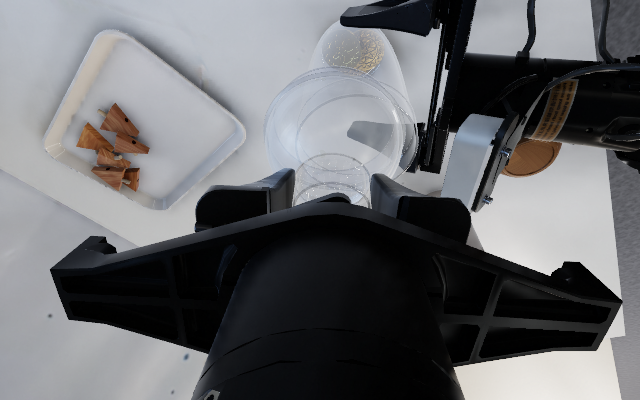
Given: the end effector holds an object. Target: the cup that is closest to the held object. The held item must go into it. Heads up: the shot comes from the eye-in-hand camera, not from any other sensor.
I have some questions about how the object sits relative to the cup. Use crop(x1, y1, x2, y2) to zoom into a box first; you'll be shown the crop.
crop(190, 0, 500, 310)
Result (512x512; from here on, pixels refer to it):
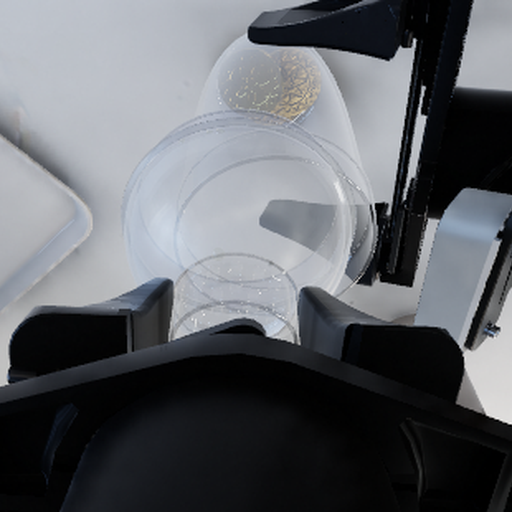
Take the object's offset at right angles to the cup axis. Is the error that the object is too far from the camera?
No
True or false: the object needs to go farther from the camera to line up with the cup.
True
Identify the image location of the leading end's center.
(237, 206)
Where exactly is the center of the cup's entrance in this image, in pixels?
(273, 246)
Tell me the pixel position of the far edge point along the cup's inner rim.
(271, 314)
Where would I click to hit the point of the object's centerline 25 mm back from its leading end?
(236, 246)
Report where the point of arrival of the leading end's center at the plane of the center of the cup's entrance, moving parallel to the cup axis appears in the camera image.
(238, 203)
